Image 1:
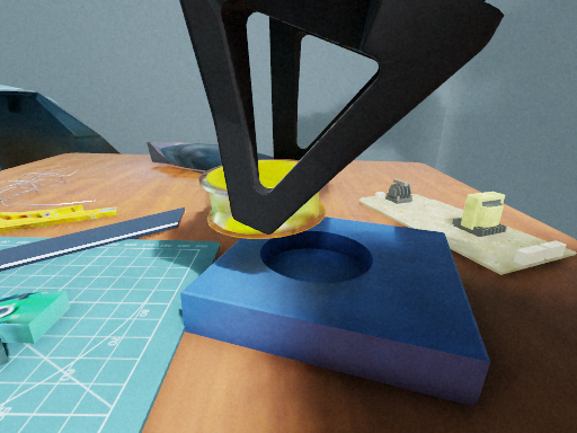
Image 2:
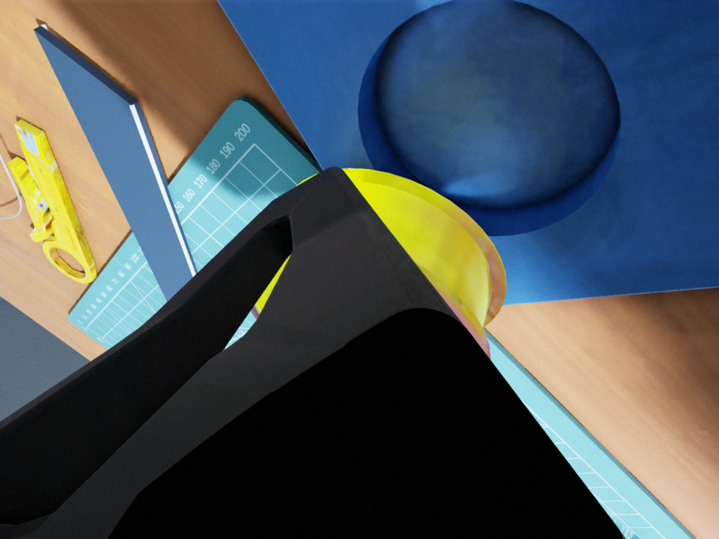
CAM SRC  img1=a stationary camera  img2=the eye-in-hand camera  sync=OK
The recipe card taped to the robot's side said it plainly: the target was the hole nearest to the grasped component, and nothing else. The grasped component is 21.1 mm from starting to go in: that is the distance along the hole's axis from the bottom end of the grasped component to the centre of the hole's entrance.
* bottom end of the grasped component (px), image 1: (266, 212)
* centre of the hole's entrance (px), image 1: (315, 252)
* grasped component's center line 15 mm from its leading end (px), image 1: (264, 177)
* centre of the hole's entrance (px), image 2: (476, 135)
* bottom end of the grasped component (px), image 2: (386, 264)
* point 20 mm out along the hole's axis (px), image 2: (450, 194)
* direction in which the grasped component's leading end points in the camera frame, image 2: [0.38, -0.72, 0.57]
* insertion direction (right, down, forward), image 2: [0.38, -0.67, 0.64]
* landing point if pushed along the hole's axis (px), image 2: (418, 203)
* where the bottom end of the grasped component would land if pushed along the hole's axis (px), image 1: (266, 257)
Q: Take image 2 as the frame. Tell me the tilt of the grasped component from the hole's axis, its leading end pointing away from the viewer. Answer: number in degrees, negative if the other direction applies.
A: -5
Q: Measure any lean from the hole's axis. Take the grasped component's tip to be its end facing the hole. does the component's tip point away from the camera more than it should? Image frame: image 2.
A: no
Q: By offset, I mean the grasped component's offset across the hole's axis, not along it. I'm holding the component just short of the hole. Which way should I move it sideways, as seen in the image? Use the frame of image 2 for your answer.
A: Right.
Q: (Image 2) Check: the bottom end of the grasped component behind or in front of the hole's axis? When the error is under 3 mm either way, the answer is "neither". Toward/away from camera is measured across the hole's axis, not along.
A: behind
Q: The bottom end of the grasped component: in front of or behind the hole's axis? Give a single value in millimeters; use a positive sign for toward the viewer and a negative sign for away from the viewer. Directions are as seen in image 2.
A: -22.4
